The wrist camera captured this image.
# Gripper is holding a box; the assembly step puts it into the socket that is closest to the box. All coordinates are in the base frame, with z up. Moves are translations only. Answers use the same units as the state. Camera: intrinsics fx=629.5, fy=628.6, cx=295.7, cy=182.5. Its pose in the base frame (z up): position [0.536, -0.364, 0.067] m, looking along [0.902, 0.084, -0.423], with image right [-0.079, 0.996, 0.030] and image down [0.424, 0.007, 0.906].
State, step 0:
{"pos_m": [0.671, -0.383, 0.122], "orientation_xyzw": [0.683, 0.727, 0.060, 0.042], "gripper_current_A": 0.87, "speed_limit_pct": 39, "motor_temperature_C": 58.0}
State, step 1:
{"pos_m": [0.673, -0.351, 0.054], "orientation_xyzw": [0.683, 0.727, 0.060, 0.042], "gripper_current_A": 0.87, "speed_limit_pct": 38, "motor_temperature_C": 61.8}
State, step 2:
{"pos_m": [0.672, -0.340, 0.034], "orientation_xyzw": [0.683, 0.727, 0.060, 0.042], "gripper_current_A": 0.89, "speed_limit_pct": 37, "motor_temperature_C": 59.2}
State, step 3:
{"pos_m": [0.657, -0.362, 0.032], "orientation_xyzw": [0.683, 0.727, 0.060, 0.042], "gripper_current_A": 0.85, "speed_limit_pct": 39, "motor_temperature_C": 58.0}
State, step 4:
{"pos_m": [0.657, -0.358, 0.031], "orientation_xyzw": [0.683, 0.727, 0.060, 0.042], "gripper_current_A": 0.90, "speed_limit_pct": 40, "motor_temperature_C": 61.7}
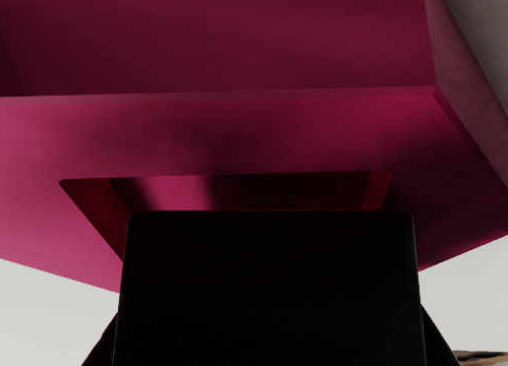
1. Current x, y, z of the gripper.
[0.657, -0.358, 0.031]
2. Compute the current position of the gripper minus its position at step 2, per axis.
[-0.015, -0.018, -0.003]
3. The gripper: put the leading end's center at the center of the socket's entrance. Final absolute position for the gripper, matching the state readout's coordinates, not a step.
[0.652, -0.365, 0.029]
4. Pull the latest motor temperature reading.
61.7 C
